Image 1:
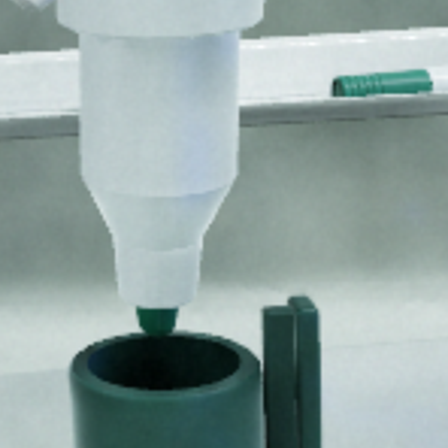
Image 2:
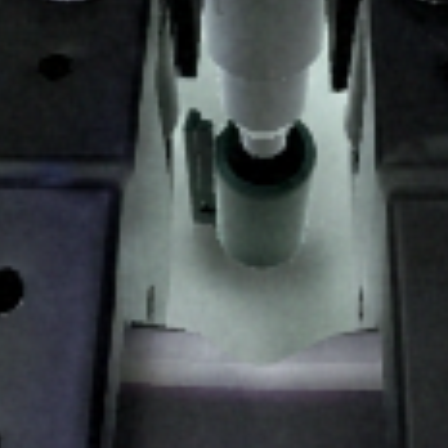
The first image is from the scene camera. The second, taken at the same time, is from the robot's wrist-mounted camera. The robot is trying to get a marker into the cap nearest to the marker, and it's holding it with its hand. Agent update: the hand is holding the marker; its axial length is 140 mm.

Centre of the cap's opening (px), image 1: (163, 362)
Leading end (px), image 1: (157, 334)
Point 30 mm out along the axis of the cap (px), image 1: (153, 37)
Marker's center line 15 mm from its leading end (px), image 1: (158, 181)
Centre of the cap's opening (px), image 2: (265, 150)
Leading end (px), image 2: (263, 154)
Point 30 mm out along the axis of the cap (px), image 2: (265, 47)
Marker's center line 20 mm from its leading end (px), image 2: (264, 79)
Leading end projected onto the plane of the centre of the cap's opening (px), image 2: (263, 160)
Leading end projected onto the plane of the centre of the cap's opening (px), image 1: (157, 355)
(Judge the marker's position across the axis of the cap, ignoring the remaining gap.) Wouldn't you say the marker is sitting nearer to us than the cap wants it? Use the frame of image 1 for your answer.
No
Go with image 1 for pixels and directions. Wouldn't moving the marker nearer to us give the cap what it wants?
Yes
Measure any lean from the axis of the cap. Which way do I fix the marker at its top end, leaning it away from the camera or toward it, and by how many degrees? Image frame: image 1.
Away from the camera, 5°
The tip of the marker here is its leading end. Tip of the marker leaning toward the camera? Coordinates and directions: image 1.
No
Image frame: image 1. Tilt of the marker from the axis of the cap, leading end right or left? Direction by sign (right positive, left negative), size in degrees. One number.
-2
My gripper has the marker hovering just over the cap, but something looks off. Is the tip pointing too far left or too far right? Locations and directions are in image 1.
Too far left.
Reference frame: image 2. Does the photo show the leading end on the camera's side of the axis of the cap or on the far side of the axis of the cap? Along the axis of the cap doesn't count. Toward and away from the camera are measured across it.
Camera's side
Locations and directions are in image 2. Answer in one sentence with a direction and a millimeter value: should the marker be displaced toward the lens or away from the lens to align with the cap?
It should be displaced 2.0 mm away from the lens.
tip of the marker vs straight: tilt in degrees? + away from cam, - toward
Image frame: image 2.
-5°
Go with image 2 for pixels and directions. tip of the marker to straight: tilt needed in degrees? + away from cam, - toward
+5°
